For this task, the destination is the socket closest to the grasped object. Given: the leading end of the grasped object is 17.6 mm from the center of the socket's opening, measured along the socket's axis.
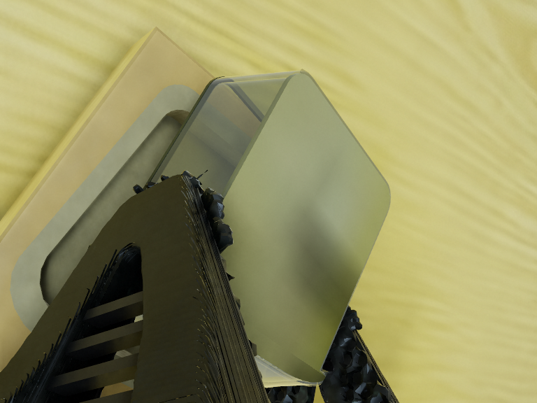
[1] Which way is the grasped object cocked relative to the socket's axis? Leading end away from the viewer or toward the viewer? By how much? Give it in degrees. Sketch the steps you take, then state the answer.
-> Leading end at [221, 235]
20 mm back along its center line: [285, 249]
If it were straight, that would be at [262, 245]
The difference has a component of 25.7 px away from the viewer
At about 4.25 px/mm, that's 25.7 / 4.25 = 6.0 mm
Its back end leans asin(6.0 / 20) = 17° that way, so its leading end points toward the viewer
=> 17° toward
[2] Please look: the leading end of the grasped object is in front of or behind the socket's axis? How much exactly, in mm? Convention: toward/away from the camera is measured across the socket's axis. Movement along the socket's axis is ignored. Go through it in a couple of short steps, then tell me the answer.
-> Leading end at [221, 235], socket at [185, 251]
Gap along the axis ≈ 17.6 mm
Pushed straight in, it lands at [194, 228]
Its miss has a component of 1.0 px away from the viewer
Scale that way ≈ 3.59 px/mm
Offset = 1.0 / 3.59 = 0.3 mm
=> 0.3 mm behind
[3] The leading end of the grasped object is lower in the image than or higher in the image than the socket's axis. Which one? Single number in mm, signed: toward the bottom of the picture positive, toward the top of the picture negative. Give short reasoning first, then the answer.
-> Leading end at [221, 235], socket at [185, 251]
Gap along the axis ≈ 17.6 mm
Pushed straight in, it lands at [194, 228]
Its miss has a component of 25.2 px toward the top of the picture
Scale that way ≈ 3.86 px/mm
Offset = 25.2 / 3.86 = 6.5 mm
=> -6.5
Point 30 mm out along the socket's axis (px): [235, 270]
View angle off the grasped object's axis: 42°
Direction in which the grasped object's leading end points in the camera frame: [-0.72, -0.10, 0.69]
